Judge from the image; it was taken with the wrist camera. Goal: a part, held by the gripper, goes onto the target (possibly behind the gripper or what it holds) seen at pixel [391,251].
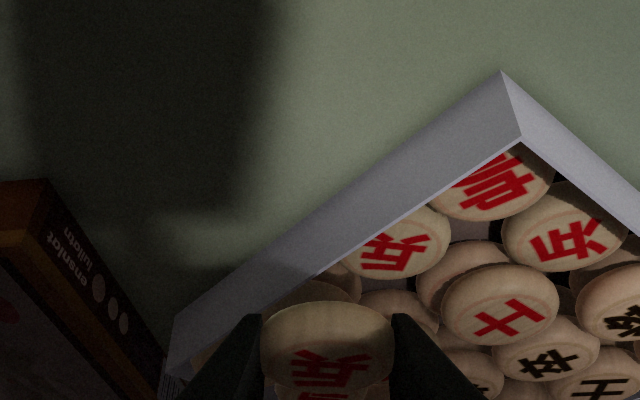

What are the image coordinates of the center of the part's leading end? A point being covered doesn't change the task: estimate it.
[326, 330]
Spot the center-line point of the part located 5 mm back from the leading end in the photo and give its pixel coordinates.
[326, 354]
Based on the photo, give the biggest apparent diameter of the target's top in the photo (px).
114
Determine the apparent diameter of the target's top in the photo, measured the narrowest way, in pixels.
67
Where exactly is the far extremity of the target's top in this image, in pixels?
[390, 283]
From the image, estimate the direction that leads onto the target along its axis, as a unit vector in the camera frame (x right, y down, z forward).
[0.00, -0.75, 0.66]
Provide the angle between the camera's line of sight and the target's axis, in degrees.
53.9
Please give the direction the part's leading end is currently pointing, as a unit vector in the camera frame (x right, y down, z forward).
[-0.01, -0.75, 0.66]
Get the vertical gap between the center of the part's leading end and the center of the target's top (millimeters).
21
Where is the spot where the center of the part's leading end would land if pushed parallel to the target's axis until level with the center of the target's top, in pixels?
[325, 243]
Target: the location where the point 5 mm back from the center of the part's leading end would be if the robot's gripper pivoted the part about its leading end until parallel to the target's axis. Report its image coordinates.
[326, 354]
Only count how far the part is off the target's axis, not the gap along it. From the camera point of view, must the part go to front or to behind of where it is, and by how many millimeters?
To behind, 4 mm
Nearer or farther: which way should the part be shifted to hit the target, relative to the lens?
Farther
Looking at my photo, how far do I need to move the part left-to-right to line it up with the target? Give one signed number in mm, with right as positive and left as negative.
+14 mm
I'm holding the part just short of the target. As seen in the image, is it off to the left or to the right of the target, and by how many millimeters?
To the left, 14 mm
